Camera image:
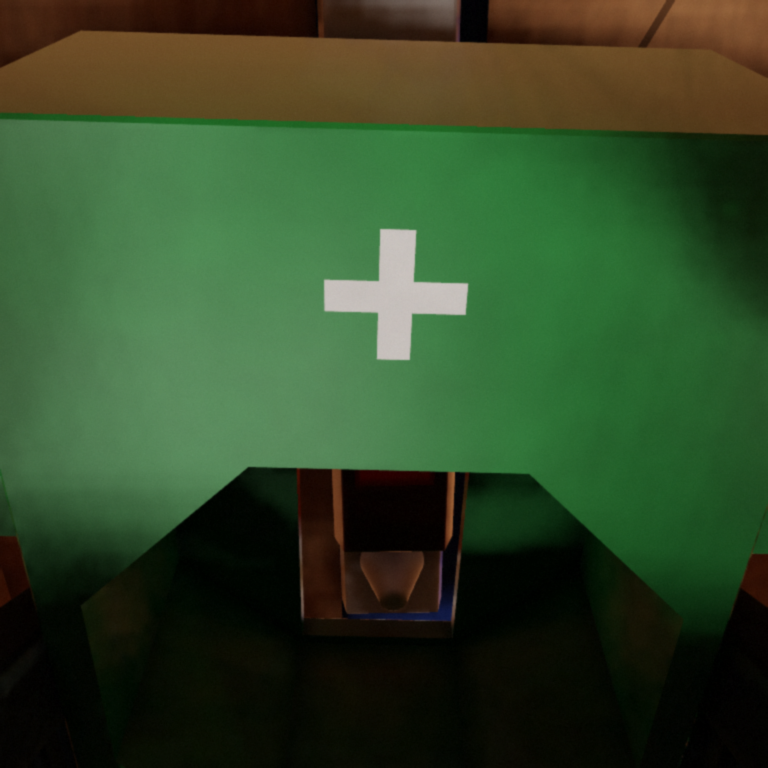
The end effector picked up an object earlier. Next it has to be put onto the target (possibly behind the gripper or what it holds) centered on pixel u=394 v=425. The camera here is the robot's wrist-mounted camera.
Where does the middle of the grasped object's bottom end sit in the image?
(382, 476)

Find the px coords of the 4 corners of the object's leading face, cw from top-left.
(78, 29), (712, 49), (561, 741), (184, 733)

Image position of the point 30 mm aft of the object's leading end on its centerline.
(380, 677)

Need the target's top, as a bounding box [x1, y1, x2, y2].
[328, 267, 461, 555]

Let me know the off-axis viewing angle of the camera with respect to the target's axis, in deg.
31°

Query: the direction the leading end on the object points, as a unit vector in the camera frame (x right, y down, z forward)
[0.00, -0.51, 0.86]

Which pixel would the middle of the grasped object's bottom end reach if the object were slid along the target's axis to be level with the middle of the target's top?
(381, 450)

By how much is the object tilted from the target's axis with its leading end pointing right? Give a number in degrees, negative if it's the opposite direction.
1

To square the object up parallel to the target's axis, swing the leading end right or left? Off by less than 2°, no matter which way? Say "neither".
neither

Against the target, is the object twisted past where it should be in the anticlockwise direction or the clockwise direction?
clockwise

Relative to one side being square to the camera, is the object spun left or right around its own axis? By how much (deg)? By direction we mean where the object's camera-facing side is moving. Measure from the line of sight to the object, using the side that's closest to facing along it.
Right, 1°

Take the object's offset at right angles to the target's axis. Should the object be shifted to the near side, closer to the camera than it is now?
Yes

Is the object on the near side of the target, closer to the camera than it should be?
No

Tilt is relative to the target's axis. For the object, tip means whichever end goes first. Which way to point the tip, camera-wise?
Away from the camera.

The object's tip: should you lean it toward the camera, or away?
away
